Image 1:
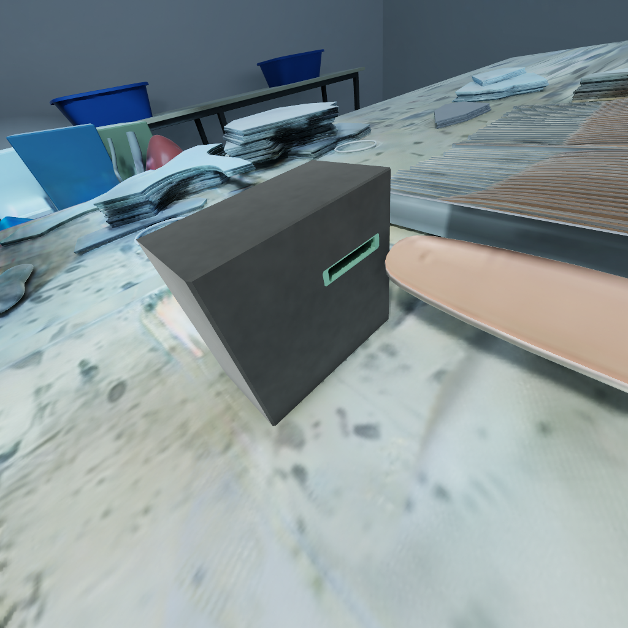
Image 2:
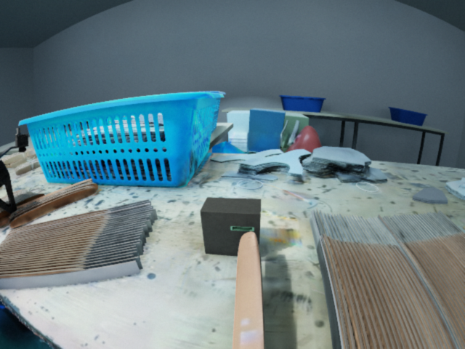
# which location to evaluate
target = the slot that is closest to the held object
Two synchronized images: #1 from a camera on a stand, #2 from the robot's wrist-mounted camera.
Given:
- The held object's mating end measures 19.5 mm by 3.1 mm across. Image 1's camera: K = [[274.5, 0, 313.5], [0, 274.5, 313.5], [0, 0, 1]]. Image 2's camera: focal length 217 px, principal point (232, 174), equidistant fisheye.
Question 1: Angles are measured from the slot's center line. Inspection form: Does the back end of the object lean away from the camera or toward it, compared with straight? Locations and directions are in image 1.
The back end leans 7° away from the camera.
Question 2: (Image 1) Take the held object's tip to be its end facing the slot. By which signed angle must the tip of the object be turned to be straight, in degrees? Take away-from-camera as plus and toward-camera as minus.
+7°
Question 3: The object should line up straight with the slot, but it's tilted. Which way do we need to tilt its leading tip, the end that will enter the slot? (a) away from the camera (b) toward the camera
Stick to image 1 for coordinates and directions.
a
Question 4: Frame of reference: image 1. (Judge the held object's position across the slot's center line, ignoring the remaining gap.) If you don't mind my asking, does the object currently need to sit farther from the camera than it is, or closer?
closer
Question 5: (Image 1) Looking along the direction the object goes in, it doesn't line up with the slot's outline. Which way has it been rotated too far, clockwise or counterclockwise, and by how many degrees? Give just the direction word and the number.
counterclockwise 22
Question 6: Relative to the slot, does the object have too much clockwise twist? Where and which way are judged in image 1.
No.
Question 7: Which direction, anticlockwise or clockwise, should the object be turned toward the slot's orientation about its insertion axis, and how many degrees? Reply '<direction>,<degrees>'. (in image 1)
clockwise,22
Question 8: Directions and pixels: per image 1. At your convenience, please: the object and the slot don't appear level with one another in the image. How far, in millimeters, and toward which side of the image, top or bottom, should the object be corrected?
Toward the bottom, 4.7 mm
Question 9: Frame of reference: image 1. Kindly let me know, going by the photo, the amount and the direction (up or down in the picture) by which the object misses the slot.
Up, 4.7 mm
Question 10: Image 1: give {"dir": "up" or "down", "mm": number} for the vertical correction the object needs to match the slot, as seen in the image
{"dir": "down", "mm": 4.7}
